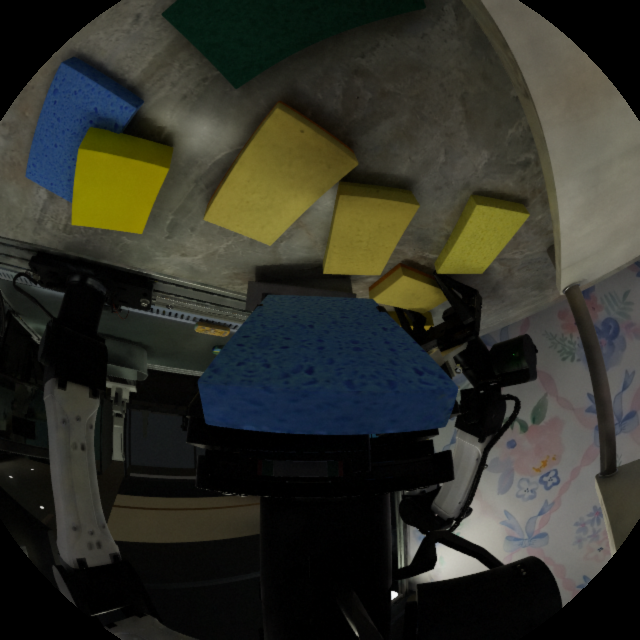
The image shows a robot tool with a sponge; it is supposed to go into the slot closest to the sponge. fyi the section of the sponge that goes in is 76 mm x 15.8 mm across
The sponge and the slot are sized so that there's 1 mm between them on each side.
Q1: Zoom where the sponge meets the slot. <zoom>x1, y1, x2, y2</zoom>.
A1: <zoom>210, 160, 470, 420</zoom>
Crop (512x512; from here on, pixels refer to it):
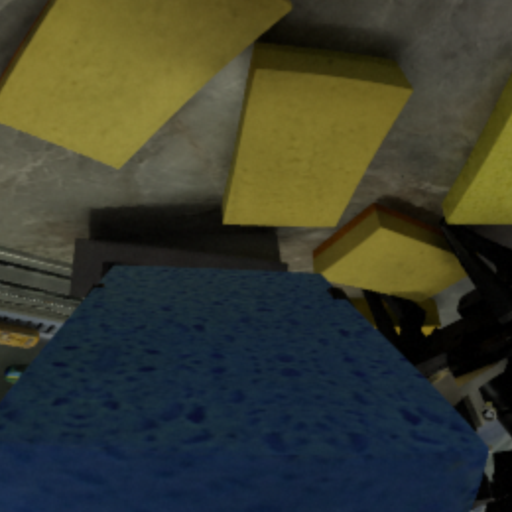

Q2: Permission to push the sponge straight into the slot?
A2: No. Swing the sponge's rear end 11 degrees toward the top of the picture, pivoting on its leading end. Roll it 5 degrees clockwise, as seen from its rear end. Move the sponge 27.7 mm to the left and 2.7 mm toward the bottom of the picture. Then guide it straight in.

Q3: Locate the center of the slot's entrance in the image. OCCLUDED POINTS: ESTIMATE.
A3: [167, 283]

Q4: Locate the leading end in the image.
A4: [217, 289]

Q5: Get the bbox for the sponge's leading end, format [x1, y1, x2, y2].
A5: [113, 264, 322, 313]

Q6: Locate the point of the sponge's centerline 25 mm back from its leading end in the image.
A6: [219, 308]

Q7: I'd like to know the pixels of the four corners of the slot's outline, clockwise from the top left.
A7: [102, 260], [236, 276], [232, 307], [99, 291]

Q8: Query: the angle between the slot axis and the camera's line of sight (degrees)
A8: 6

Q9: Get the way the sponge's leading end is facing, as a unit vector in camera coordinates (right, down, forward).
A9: [-0.02, -0.29, 0.96]

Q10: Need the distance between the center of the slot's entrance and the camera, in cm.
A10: 29.3 cm

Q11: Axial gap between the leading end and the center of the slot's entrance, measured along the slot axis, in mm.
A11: Can't tell exactly from nearly end-on: about 83 to 113 mm. A side view would settle it.

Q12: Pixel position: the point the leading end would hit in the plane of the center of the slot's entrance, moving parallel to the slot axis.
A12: [215, 278]
